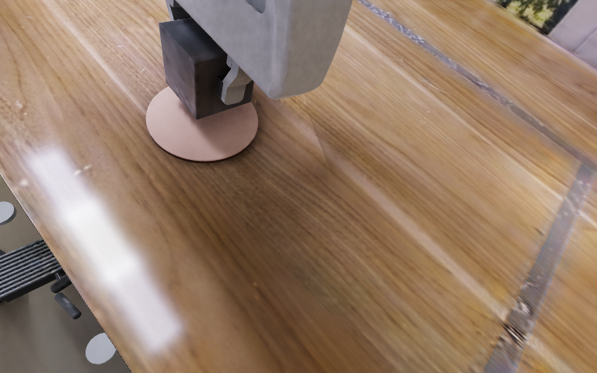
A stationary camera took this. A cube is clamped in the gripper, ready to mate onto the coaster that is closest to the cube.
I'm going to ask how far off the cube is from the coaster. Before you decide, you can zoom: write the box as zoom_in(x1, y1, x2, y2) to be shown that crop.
zoom_in(60, 0, 310, 250)
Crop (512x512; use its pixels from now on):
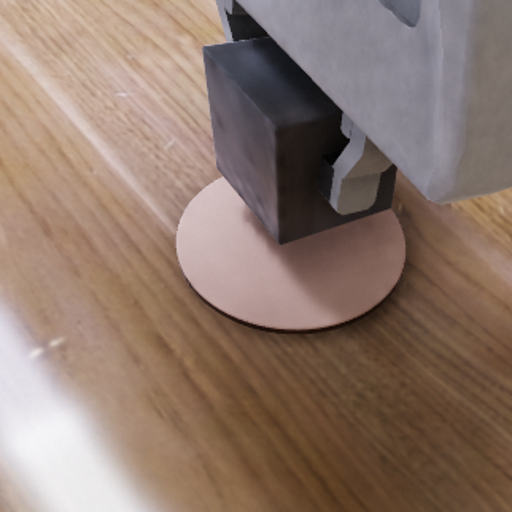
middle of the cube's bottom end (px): (306, 189)
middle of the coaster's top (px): (296, 238)
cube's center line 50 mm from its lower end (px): (307, 81)
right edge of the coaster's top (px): (406, 240)
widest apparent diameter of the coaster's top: 231 px
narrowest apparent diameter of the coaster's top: 167 px
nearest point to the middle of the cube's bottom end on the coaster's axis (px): (294, 212)
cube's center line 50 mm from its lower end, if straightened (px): (302, 87)
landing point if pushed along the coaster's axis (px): (307, 216)
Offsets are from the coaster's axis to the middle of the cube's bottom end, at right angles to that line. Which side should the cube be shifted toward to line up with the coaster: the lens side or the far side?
the lens side
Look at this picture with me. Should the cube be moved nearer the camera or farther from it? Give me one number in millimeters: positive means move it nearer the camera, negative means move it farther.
+14 mm
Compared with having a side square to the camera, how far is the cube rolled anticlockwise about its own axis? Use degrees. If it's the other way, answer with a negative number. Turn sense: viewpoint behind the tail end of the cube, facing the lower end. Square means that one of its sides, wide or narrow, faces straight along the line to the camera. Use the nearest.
31
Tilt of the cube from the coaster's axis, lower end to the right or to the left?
left
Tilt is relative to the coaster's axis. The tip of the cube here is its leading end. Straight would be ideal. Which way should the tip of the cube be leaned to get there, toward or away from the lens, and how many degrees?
Away from the lens, 4°
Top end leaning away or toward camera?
away
